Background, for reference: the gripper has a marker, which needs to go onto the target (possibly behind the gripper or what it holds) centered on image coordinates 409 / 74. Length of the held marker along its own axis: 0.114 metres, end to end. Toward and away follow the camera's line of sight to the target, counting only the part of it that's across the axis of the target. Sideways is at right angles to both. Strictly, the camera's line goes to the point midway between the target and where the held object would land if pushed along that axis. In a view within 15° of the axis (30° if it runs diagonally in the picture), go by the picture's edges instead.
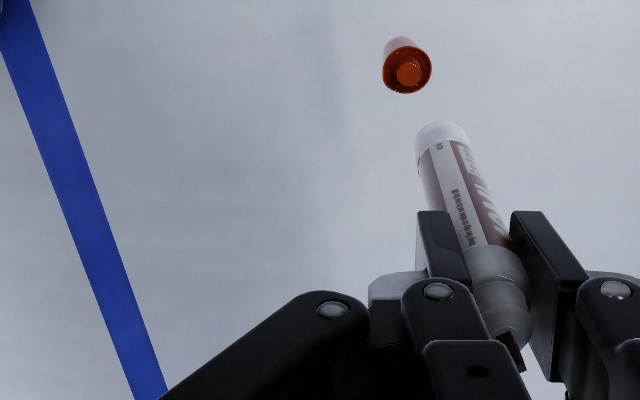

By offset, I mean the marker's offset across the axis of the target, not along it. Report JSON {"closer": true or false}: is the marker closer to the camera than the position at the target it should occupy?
{"closer": false}

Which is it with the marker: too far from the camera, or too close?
Too far from the camera, 12.5 mm.

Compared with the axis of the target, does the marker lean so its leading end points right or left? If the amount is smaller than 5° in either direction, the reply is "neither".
neither

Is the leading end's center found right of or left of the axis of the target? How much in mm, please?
right, 0.5 mm

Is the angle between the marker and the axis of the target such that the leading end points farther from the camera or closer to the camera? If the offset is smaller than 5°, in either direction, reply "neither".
neither

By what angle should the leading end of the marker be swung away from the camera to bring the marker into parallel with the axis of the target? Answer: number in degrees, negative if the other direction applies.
-1

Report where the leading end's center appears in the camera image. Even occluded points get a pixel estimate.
[440, 146]

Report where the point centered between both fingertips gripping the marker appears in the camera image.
[476, 250]

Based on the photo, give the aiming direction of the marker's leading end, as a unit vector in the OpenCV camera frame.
[0.02, -0.43, 0.90]

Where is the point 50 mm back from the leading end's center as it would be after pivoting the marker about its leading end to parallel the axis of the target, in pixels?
[470, 218]

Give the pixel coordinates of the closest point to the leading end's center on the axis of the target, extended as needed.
[424, 113]

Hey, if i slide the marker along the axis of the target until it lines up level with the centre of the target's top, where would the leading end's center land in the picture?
[422, 103]

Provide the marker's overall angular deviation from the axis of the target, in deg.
2°
